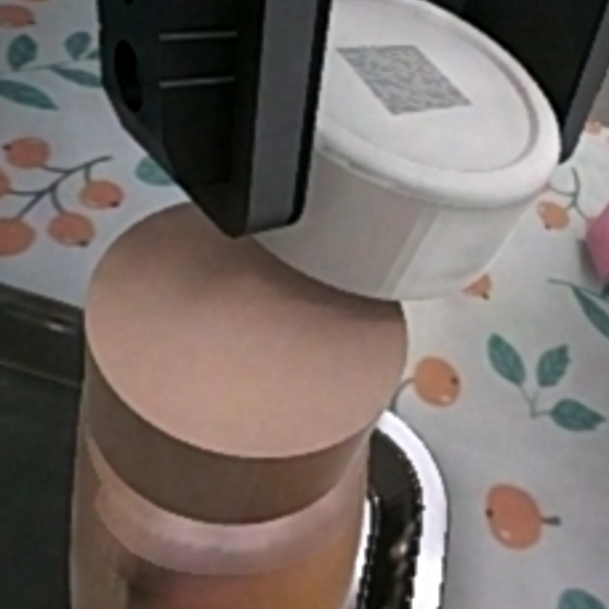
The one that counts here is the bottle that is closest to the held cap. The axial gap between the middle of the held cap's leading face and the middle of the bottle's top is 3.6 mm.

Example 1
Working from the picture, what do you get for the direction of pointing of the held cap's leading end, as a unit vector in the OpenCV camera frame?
[-0.37, 0.62, 0.70]
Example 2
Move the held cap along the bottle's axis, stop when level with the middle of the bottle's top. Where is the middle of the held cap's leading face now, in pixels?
(356, 200)
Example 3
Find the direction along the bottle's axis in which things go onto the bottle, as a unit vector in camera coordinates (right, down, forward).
[-0.31, 0.62, 0.72]
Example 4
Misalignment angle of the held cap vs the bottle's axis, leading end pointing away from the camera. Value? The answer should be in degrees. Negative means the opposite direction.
-1
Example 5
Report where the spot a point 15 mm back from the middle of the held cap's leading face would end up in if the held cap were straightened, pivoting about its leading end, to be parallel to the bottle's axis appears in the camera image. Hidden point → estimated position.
(398, 92)
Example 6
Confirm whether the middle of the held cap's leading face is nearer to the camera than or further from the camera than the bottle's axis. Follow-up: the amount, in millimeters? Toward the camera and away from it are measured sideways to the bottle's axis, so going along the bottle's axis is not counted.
Further, 23.9 mm
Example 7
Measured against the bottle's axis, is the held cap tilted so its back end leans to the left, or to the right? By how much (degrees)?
Right, 3°
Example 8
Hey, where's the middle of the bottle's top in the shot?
(258, 310)
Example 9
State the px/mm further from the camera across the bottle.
6.8
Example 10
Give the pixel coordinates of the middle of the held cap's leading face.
(363, 182)
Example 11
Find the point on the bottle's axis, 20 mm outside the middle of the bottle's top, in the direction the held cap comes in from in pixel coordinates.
(294, 185)
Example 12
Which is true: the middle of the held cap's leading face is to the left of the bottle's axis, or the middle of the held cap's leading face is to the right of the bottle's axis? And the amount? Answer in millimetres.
Right, 7.2 mm
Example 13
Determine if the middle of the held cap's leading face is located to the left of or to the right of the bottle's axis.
Right
